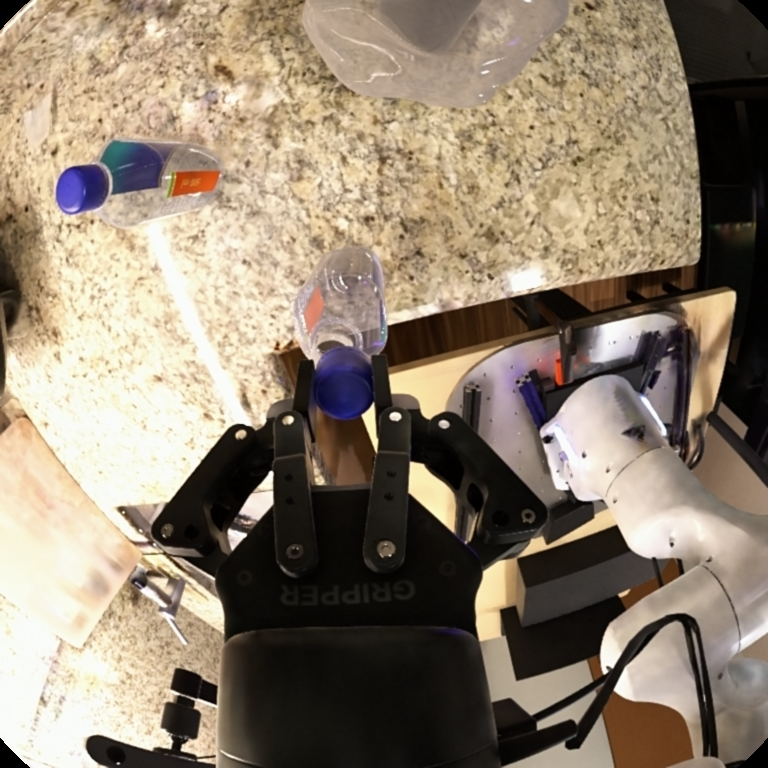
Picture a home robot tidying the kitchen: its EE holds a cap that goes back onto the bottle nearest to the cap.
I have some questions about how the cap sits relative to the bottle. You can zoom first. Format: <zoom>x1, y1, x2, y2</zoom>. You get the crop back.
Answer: <zoom>250, 260, 400, 410</zoom>
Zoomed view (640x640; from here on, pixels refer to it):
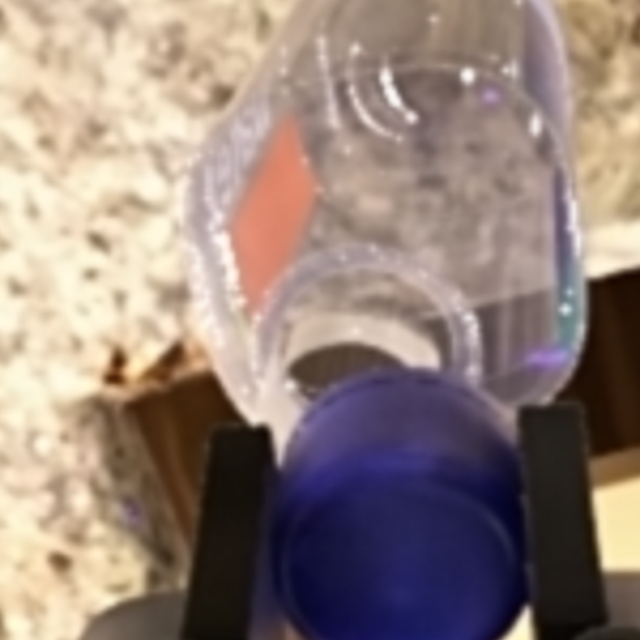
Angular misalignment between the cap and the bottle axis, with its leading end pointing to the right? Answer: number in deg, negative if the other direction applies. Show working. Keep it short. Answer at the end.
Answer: Leading end at (406, 480)
20 mm back along its center line: (403, 563)
If it were straight, that would be at (394, 570)
The difference has a component of 7.8 px to the right
At about 9.02 px/mm, that's 7.8 / 9.02 = 0.9 mm
Its rear end leans asin(0.9 / 20) = 3° that way, so its leading end points to the left
Answer: -3
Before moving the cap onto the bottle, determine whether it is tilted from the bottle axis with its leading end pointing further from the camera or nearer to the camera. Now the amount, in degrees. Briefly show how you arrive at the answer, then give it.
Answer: Leading end at (406, 480)
20 mm back along its center line: (403, 563)
If it were straight, that would be at (394, 570)
The difference has a component of 8.1 px nearer to the camera
At about 7.53 px/mm, that's 8.1 / 7.53 = 1.1 mm
Its rear end leans asin(1.1 / 20) = 3° that way, so its leading end points further from the camera
Answer: further, 3 deg
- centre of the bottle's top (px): (351, 416)
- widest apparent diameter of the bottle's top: 192 px
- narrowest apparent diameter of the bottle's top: 168 px
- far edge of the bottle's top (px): (337, 498)
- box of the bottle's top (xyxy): [256, 329, 446, 499]
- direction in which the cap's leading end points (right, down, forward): [-0.08, -0.49, 0.87]
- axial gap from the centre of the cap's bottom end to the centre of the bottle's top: 15.6 mm
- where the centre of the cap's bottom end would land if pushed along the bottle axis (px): (414, 420)
